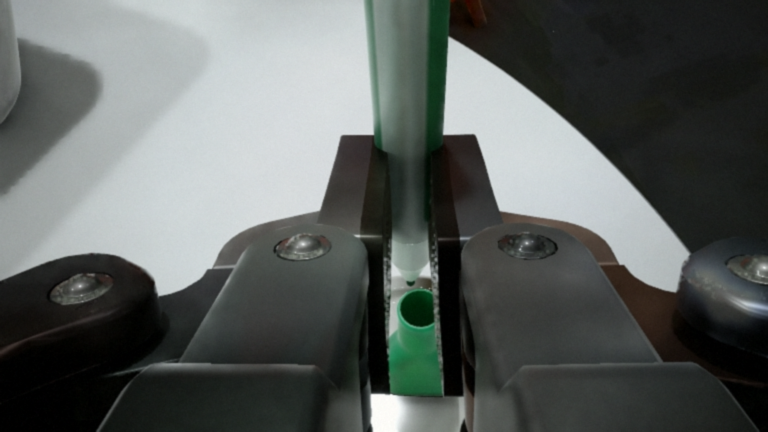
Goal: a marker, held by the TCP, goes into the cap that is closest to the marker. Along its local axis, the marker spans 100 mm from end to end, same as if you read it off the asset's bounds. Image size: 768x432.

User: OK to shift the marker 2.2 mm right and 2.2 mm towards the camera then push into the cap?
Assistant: No. That move goes the wrong way. Shift the marker 2.2 mm right and 2.2 mm away from the camera. Then push it straight in.
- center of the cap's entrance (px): [420, 308]
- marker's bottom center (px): [410, 287]
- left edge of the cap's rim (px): [399, 308]
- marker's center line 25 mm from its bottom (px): [409, 220]
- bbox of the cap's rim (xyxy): [399, 290, 440, 327]
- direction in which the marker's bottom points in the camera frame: [0.04, 0.57, 0.82]
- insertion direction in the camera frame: [0.04, 0.58, 0.81]
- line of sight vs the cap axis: 27 deg
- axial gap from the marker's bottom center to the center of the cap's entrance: 14.1 mm
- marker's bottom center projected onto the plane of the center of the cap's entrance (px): [410, 316]
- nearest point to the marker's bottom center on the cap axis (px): [420, 278]
